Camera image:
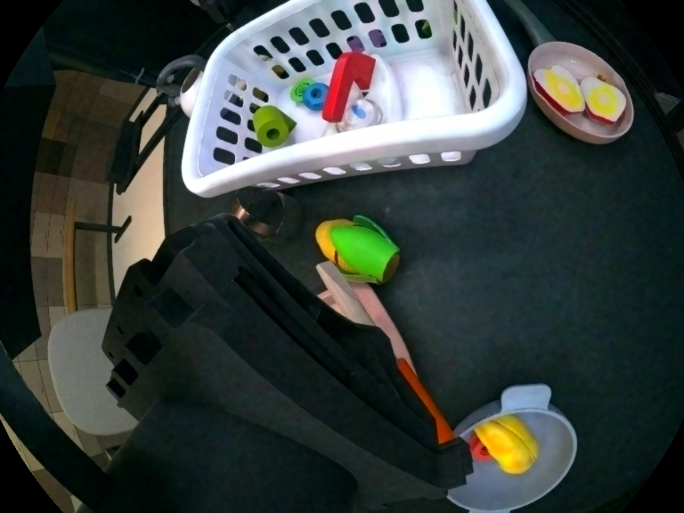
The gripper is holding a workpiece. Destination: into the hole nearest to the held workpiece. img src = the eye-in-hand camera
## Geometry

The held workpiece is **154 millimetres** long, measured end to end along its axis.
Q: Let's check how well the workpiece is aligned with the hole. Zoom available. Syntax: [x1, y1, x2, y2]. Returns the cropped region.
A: [170, 80, 460, 370]
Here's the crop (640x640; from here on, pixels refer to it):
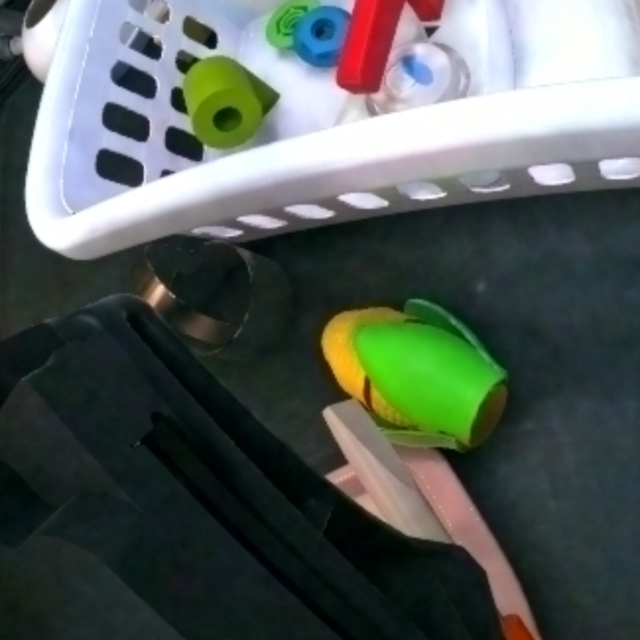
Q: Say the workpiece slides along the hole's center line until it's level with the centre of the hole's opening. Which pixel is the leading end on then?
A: (229, 122)
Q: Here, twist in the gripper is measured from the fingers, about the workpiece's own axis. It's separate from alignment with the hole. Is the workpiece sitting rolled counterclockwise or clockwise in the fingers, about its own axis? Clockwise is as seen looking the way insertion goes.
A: Counterclockwise
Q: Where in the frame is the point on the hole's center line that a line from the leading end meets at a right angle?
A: (336, 401)
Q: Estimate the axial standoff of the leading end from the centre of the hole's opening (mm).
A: 156.5 mm
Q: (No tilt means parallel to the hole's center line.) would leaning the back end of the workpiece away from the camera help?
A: no
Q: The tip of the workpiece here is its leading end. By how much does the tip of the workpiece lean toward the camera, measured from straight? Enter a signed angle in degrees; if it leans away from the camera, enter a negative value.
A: 18°
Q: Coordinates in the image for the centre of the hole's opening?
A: (227, 119)
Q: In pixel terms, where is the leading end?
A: (338, 404)
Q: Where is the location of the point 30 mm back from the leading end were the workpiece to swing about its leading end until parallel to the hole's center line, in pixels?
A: (377, 499)
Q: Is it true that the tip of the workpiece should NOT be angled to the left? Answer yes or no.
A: yes
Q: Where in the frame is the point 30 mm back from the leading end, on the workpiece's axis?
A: (397, 496)
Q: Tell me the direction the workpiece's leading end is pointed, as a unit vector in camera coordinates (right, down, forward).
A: [-0.54, -0.83, 0.18]
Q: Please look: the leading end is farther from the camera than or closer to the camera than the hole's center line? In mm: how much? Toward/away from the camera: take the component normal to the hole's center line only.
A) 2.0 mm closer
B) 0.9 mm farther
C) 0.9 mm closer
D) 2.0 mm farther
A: D
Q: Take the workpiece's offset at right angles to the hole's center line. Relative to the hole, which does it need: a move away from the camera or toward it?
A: toward
